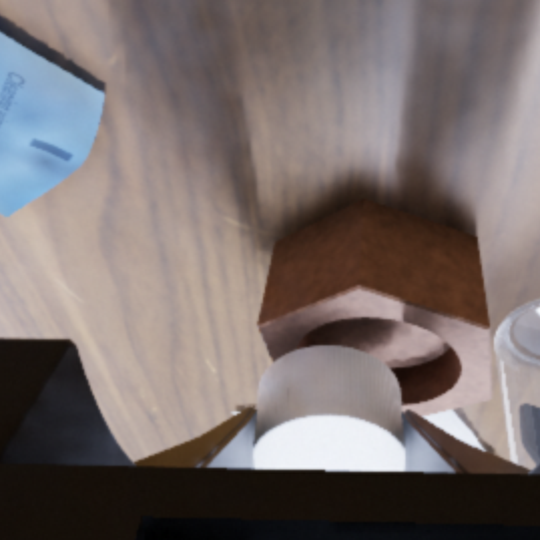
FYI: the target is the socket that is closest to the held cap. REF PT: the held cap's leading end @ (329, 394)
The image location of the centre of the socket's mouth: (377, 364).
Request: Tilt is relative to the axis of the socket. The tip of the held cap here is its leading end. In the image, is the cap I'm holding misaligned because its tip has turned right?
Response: No
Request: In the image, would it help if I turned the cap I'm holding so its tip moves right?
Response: Yes
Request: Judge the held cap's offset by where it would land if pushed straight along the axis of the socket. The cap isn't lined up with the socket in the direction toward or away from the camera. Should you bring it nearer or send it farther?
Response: Nearer
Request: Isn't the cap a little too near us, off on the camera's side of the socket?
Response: No
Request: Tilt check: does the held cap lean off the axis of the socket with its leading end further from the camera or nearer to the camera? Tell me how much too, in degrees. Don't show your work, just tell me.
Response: Further, 10°
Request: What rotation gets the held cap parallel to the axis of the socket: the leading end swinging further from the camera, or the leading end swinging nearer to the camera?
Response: Nearer
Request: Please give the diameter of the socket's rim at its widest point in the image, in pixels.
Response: 166 px
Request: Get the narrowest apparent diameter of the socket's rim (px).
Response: 86 px
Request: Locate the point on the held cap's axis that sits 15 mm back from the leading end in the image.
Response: (329, 453)
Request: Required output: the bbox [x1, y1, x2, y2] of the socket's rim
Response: [296, 317, 461, 405]
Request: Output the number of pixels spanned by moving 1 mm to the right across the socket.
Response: 3.9
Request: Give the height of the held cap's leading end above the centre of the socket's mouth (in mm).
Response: 5.9 mm
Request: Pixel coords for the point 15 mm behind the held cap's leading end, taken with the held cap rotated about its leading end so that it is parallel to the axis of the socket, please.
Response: (322, 459)
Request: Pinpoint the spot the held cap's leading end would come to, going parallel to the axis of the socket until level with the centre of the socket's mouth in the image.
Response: (331, 371)
